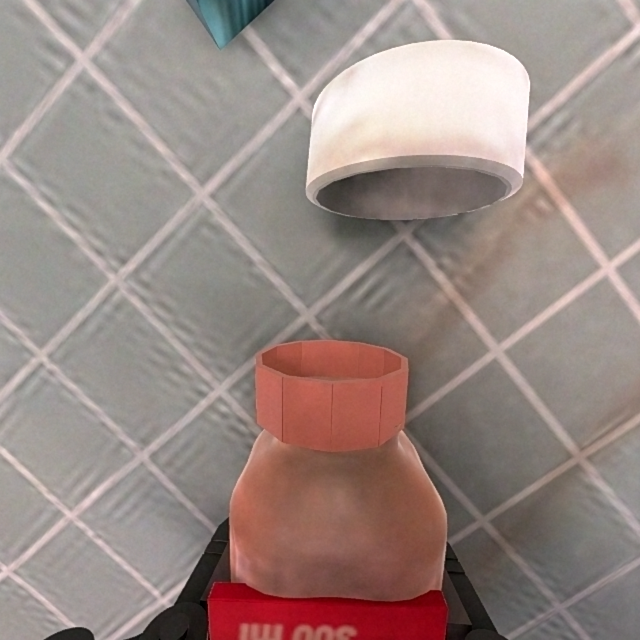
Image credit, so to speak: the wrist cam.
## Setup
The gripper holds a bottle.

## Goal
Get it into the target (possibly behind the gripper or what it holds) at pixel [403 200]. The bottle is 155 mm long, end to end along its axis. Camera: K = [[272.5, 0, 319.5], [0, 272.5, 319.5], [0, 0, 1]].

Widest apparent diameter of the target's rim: 190 px
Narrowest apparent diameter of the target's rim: 52 px
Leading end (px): (331, 355)
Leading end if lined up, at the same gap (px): (390, 357)
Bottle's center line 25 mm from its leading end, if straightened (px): (327, 450)
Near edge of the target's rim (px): (420, 165)
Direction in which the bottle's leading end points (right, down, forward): [0.03, -0.99, -0.15]
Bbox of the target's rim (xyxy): [318, 165, 507, 219]
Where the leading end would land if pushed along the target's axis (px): (337, 199)
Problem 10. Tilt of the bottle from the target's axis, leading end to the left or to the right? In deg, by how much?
0 deg
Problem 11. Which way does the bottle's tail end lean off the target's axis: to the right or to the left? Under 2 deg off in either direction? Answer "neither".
neither
